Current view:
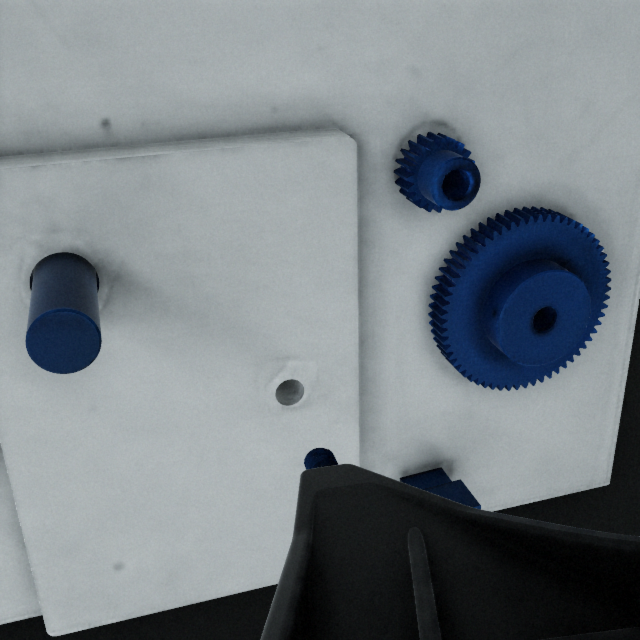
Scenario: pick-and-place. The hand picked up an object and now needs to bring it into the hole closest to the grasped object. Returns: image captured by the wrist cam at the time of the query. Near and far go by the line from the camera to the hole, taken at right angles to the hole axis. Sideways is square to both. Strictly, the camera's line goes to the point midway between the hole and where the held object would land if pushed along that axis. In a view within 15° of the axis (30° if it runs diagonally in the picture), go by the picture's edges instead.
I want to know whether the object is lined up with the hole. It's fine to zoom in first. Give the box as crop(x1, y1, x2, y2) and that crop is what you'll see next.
crop(240, 320, 420, 500)
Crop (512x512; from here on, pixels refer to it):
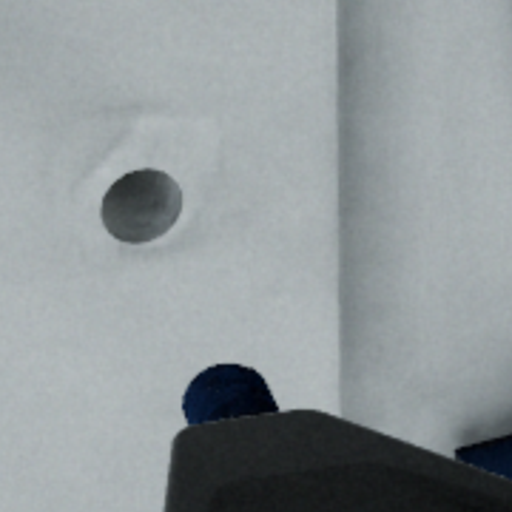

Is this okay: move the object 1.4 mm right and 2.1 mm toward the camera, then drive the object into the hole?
No. That move goes the wrong way. Tilt the object's rear end 2° right and 9° away from the camera, pivoting on its leading end. Shift the object 1.4 mm right and 2.1 mm away from the camera. Then push it straight in.
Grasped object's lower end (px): (226, 400)
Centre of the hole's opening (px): (142, 206)
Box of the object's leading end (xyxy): [181, 359, 270, 440]
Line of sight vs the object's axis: 30°
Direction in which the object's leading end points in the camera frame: [-0.20, -0.29, 0.94]
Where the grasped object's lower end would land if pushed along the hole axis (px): (122, 198)
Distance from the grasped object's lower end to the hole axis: 2.5 mm
